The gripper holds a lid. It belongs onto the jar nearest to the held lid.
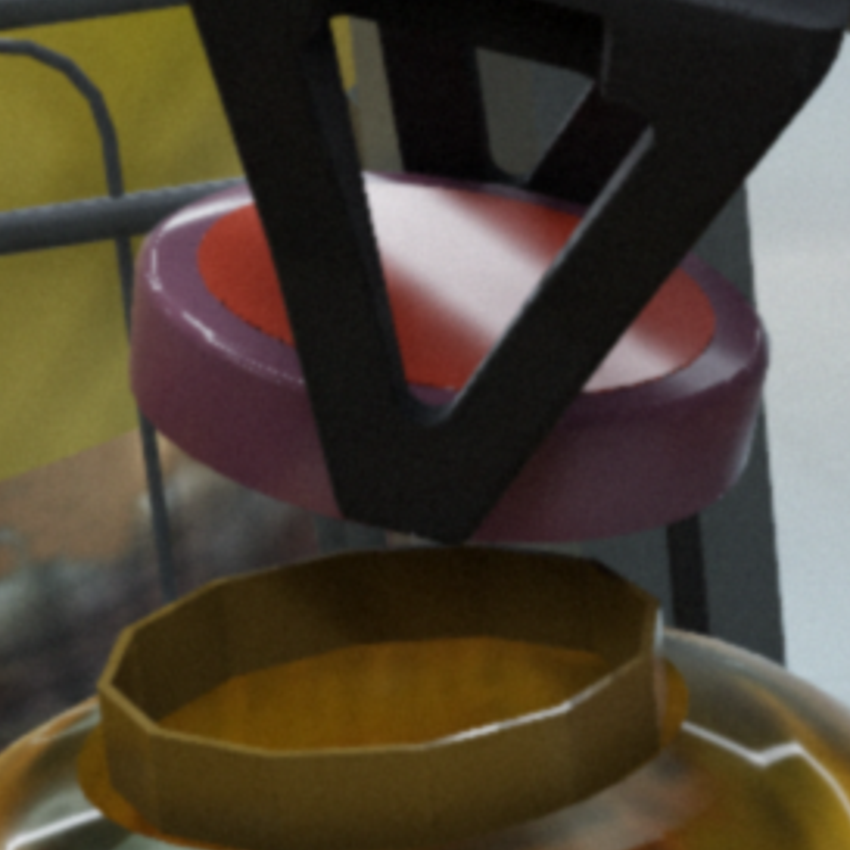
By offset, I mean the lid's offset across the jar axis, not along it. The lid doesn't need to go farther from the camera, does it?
No, it doesn't.
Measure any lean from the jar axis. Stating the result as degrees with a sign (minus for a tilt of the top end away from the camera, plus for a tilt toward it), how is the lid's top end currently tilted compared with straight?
+6.2°
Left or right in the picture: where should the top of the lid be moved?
Left
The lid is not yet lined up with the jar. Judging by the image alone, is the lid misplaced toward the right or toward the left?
Toward the right
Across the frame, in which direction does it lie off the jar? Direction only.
right
